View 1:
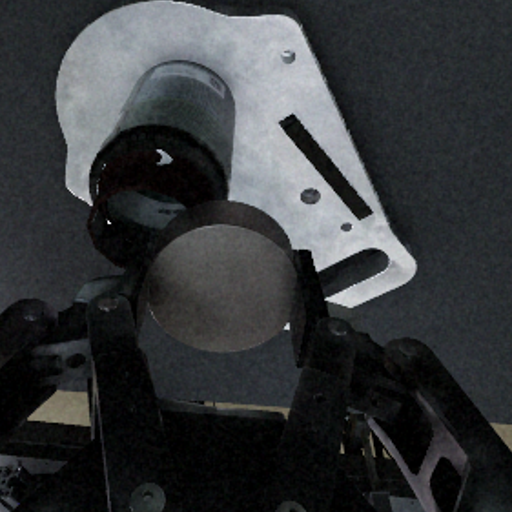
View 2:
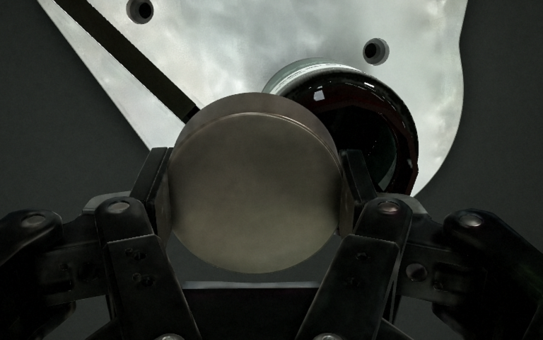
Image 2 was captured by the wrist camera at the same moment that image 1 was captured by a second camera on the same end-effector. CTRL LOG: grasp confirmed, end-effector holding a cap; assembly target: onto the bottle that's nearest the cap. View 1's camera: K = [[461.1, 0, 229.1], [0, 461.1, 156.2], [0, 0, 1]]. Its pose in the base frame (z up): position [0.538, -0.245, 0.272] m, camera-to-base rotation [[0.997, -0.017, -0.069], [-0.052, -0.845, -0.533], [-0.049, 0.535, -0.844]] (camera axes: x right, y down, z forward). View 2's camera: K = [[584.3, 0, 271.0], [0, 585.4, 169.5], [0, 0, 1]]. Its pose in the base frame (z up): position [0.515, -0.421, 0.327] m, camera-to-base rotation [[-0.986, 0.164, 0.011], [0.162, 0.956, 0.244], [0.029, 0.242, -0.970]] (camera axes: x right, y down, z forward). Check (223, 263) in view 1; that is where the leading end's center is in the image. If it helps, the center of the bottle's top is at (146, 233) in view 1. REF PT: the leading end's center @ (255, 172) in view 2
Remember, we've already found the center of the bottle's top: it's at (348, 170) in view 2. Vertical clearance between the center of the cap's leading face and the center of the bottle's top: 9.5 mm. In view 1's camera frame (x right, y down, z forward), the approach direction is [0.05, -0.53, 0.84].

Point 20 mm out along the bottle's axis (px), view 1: (135, 270)
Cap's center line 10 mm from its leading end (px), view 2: (254, 186)
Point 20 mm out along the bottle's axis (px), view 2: (358, 185)
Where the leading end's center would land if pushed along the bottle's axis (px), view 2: (255, 165)
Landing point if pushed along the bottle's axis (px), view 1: (224, 245)
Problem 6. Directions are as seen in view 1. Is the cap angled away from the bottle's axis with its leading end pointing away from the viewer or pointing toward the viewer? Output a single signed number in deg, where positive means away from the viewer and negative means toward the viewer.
+12
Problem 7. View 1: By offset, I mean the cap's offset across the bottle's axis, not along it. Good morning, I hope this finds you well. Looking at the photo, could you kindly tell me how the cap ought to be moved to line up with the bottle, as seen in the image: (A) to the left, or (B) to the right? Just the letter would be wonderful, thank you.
A
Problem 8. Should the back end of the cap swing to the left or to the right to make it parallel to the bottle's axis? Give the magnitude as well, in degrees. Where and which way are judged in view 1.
1° left
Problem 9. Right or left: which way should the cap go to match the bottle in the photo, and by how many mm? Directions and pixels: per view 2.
Right, 31.9 mm
